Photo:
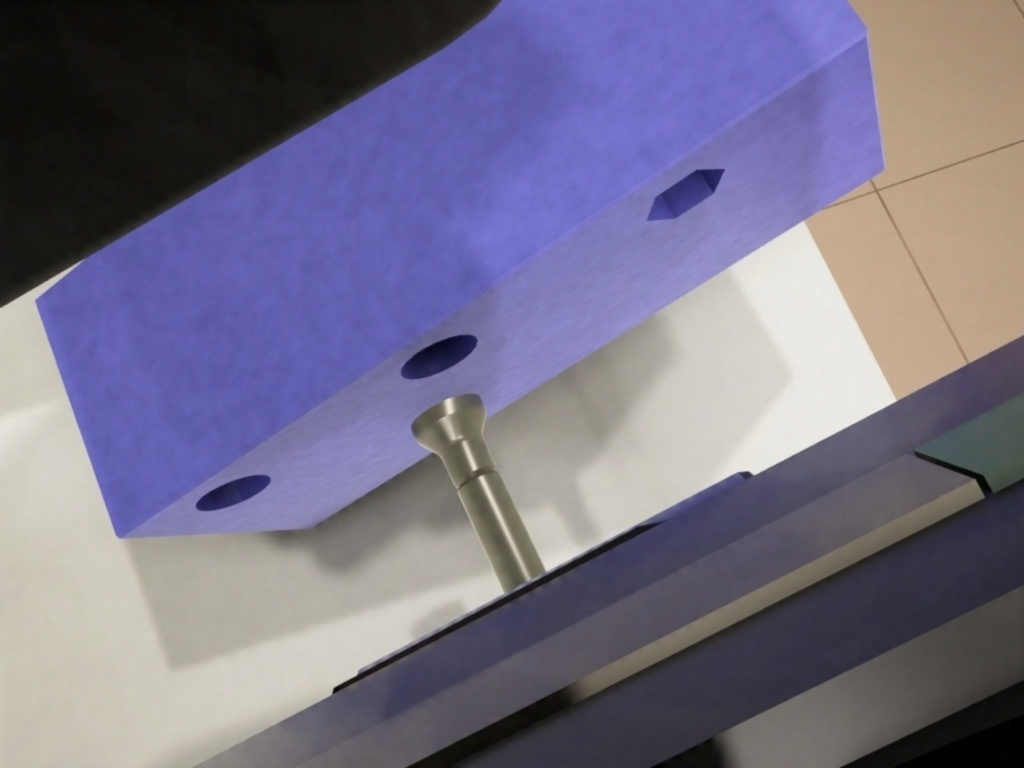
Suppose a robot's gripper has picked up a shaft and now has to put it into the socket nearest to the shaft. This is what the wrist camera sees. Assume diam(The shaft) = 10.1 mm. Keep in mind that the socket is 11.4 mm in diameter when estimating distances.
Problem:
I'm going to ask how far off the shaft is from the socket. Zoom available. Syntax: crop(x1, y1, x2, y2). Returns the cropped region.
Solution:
crop(290, 290, 670, 670)
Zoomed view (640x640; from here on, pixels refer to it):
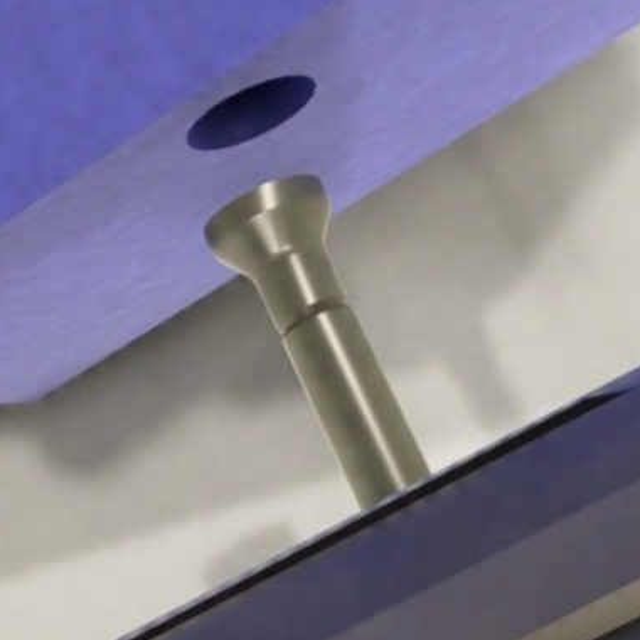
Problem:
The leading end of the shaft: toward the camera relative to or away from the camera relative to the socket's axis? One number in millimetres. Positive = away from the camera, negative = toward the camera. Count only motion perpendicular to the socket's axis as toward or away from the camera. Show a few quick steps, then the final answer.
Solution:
Leading end at [260, 202], socket at [251, 113]
Gap along the axis ≈ 7.2 mm
Pushed straight in, it lands at [223, 125]
Its miss has a component of 1.5 px toward the camera
Scale that way ≈ 4.31 px/mm
Offset = 1.5 / 4.31 = 0.3 mm
Answer: -0.3
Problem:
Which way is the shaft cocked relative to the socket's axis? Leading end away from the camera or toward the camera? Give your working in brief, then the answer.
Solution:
If it were straight, the shaft would be seen about 73° from end-on
It's seen about 71° from end-on
Its back end leans 73 - 71 = 2° toward the camera, so its leading end points away from the camera
Answer: away
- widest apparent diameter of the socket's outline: 141 px
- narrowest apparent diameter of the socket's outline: 49 px
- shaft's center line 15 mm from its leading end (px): [339, 371]
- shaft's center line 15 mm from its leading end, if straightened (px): [341, 372]
